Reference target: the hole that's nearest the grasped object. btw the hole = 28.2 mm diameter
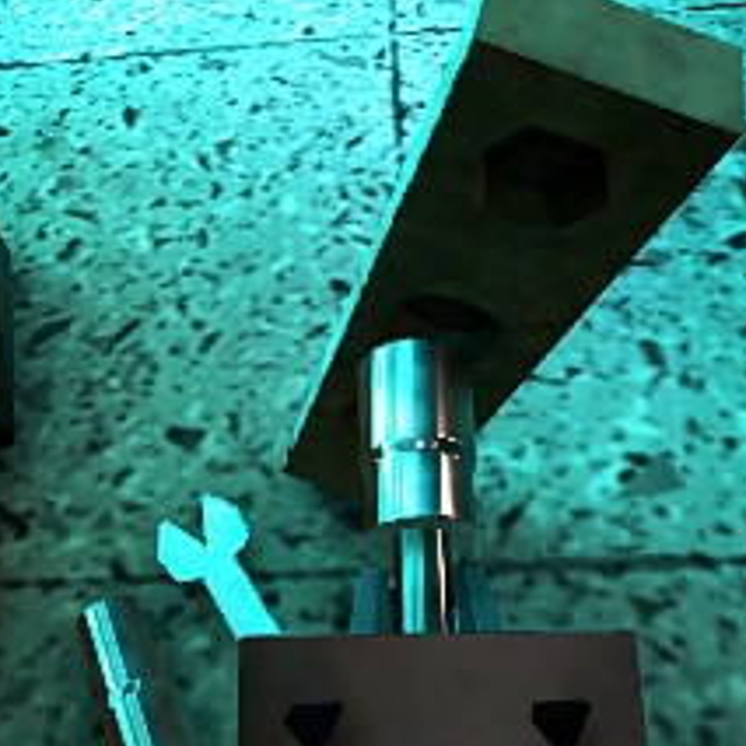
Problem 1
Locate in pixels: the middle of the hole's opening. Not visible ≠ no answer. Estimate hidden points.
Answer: (444, 331)
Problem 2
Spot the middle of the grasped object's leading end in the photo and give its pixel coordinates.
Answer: (413, 368)
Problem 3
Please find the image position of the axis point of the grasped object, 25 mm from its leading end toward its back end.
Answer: (418, 464)
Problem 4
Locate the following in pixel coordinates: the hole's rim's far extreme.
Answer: (436, 362)
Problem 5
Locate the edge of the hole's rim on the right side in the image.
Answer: (502, 344)
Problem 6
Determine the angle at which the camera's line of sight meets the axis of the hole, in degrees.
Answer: 55.4
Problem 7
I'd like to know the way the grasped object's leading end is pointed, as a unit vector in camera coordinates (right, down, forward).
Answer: [0.00, -0.82, 0.58]
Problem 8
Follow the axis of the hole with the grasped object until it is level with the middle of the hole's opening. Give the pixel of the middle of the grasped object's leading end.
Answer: (421, 332)
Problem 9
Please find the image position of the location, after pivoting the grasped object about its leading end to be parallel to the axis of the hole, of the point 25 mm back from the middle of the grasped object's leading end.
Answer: (391, 462)
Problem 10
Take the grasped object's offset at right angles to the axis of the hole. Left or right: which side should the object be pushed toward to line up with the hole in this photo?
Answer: right
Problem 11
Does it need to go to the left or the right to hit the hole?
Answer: right
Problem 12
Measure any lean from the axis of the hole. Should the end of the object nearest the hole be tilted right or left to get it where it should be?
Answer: right
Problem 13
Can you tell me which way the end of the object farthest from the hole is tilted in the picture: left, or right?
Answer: Right
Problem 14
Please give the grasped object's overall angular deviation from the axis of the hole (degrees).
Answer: 13.6
